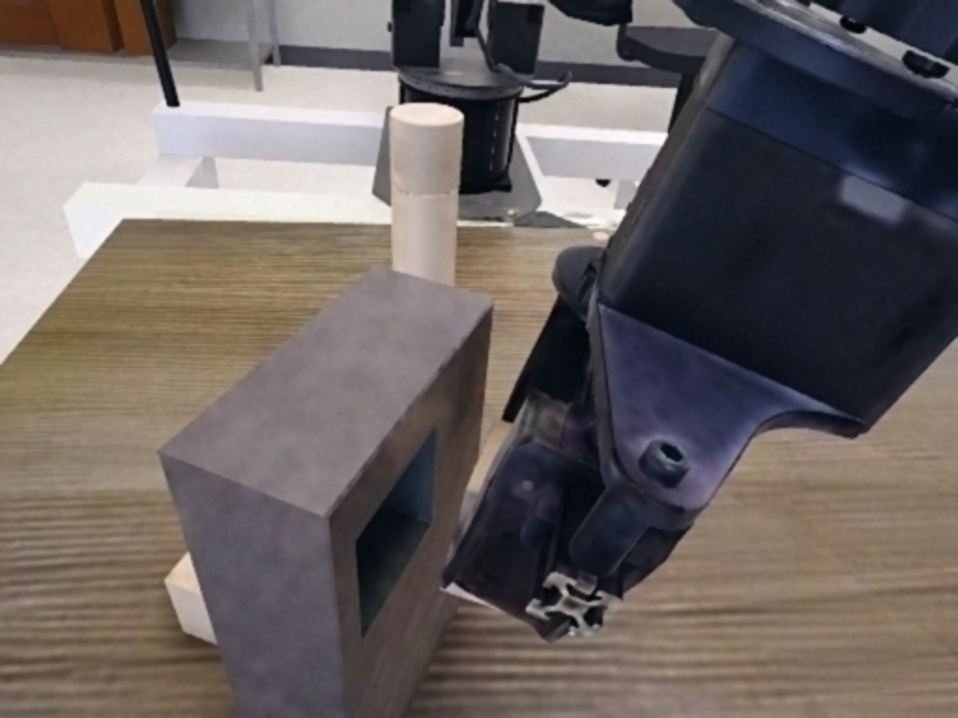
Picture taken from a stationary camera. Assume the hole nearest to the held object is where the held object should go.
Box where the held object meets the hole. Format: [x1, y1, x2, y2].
[220, 258, 680, 718]
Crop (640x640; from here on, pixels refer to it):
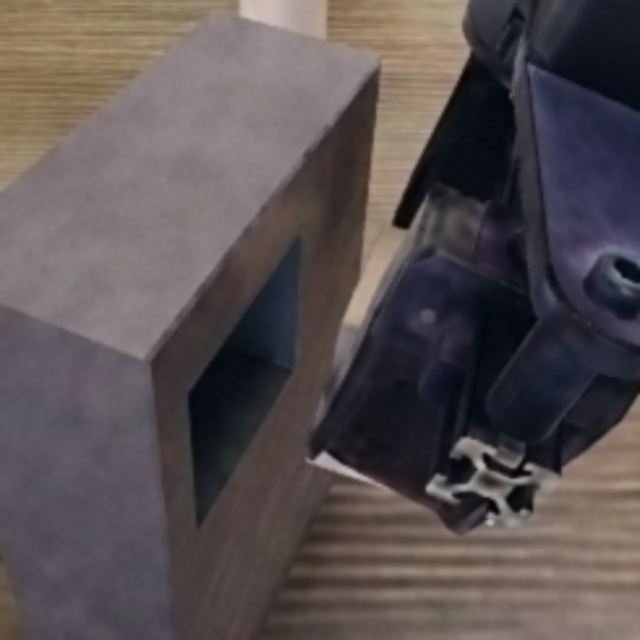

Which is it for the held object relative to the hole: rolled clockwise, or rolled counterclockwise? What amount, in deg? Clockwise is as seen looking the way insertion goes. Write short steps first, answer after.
Across its leading end, its midline runs from (328, 400) to (364, 265)
Matched to the hole, that would run from (332, 388) to (360, 276)
So it's rolled about 11° clockwise
=> Clockwise, 11 degrees

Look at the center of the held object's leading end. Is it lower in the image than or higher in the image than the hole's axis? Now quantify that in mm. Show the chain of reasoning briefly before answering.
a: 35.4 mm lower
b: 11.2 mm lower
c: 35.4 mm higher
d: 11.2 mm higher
Leading end at (345, 335), hole at (249, 379)
Gap along the axis ≈ 8.5 mm
Pushed straight in, it lands at (297, 317)
Its miss has a component of 74.1 px toward the top of the picture
Scale that way ≈ 6.63 px/mm
Offset = 74.1 / 6.63 = 11.2 mm
=> d

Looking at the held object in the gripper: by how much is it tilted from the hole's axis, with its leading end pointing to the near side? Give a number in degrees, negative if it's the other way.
9

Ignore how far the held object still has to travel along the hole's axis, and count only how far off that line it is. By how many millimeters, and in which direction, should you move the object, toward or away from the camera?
12.6 mm toward the camera

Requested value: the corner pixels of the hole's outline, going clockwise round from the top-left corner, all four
(300, 233), (294, 368), (196, 532), (187, 394)

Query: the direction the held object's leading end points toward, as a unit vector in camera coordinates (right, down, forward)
[-0.95, -0.29, 0.11]

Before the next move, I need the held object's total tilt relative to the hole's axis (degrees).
9 degrees
